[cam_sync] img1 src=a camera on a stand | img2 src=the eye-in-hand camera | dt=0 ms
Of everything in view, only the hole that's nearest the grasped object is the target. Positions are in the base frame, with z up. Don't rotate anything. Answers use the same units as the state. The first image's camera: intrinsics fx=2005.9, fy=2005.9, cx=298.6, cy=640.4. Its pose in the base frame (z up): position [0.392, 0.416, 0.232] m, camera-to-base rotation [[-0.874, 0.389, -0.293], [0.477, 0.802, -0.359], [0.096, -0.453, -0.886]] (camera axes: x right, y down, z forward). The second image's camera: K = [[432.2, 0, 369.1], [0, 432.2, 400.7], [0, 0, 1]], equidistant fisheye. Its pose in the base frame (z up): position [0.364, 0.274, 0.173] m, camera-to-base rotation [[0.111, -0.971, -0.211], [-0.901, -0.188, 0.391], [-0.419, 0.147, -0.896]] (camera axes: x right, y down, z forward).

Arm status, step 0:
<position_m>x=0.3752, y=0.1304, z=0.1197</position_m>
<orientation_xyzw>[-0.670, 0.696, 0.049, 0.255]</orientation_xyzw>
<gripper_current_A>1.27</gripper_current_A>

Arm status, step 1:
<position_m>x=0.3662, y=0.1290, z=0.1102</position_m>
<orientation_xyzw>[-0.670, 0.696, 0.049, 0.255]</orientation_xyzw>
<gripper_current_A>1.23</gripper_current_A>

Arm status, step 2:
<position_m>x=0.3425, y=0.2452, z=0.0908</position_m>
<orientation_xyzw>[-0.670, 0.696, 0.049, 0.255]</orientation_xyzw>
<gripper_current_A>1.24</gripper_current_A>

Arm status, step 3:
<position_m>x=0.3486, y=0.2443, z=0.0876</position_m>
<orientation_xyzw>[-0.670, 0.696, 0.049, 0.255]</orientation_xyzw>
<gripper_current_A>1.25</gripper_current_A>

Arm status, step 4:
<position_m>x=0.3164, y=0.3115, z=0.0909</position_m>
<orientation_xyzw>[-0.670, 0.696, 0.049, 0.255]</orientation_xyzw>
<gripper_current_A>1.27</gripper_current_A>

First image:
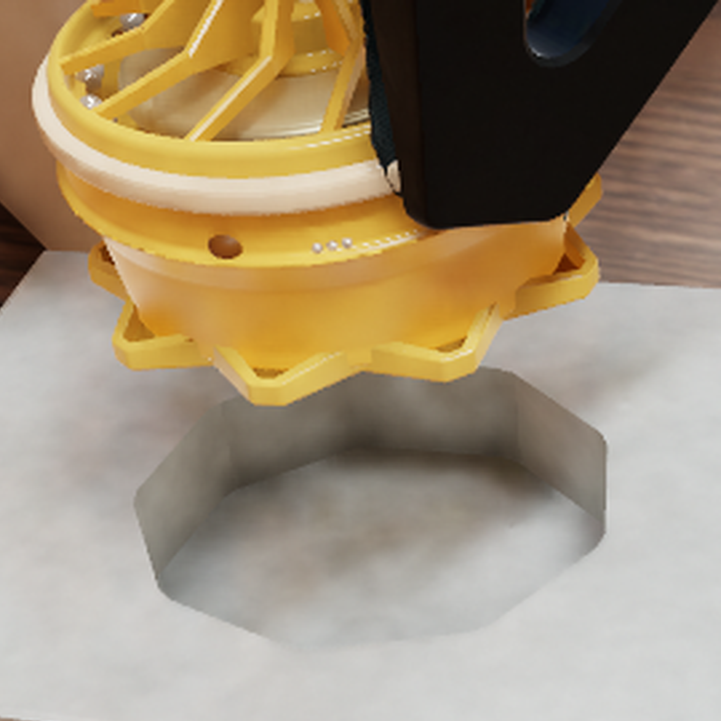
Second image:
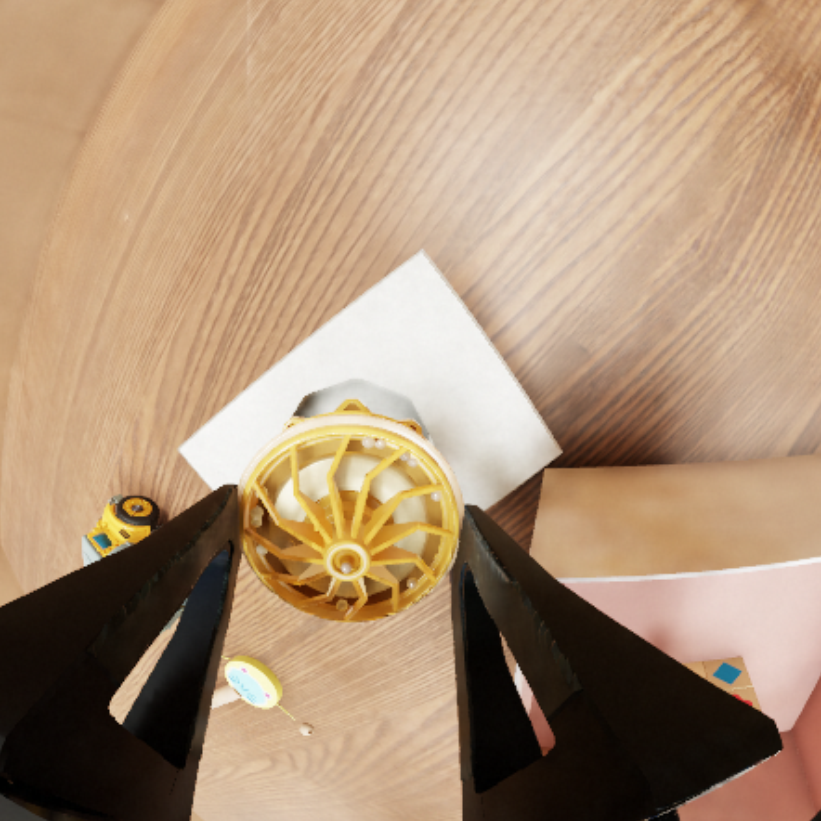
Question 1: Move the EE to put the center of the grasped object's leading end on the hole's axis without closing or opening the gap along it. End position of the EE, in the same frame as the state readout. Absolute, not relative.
x=0.3165, y=0.3111, z=0.0907
